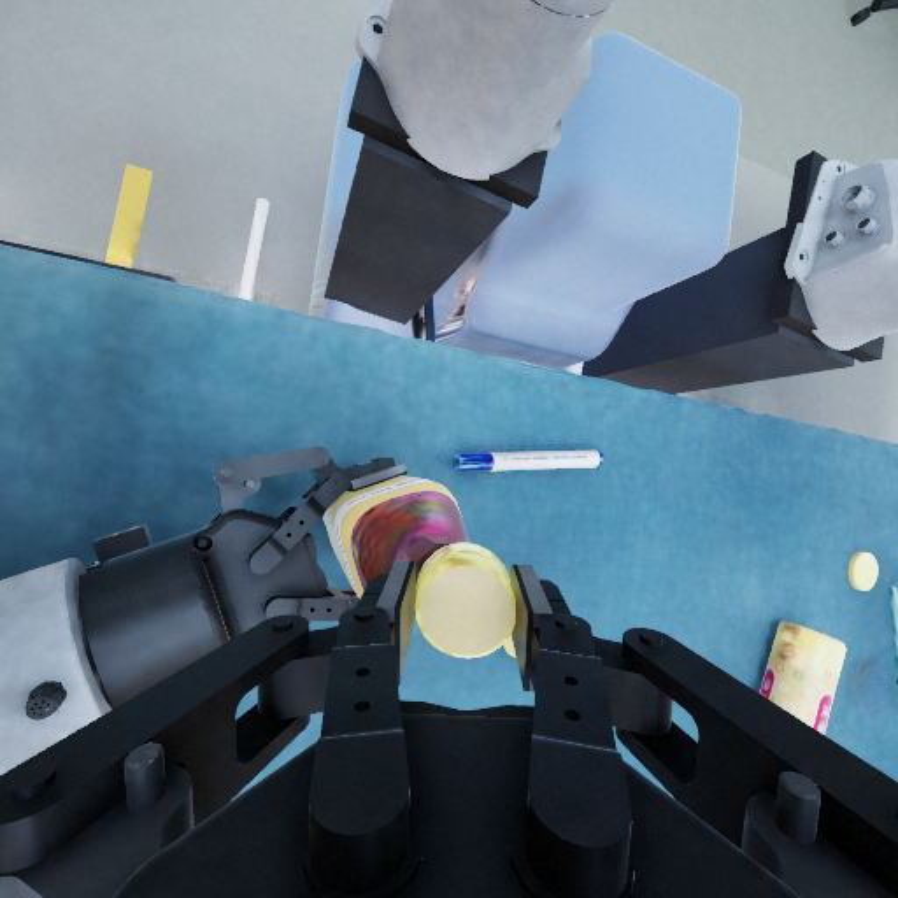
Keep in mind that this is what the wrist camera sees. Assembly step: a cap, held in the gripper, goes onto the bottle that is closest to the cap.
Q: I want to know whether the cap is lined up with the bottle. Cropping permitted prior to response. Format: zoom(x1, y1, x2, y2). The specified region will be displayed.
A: zoom(360, 480, 540, 660)
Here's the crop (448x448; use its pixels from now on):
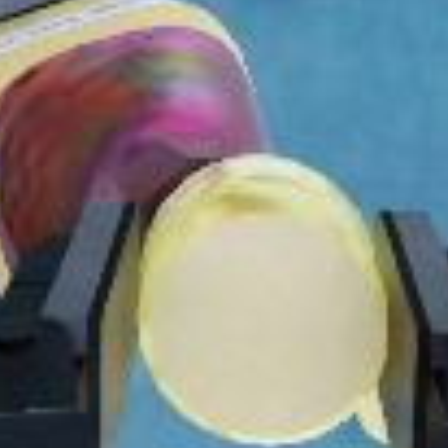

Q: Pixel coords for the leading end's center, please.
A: (257, 270)

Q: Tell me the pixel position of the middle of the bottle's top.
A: (215, 242)

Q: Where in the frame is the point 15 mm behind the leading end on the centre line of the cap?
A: (259, 304)

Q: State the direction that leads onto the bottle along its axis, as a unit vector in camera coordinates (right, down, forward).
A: [-0.34, 0.01, 0.94]

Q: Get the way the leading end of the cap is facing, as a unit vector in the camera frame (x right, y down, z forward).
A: [0.02, 0.01, 1.00]

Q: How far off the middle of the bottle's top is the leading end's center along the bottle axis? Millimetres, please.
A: 16.1 mm

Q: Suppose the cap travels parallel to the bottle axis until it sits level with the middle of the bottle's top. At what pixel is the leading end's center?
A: (220, 242)

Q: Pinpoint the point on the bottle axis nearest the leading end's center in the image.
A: (253, 270)

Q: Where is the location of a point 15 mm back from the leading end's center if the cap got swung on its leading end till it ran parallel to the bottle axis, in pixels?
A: (299, 301)
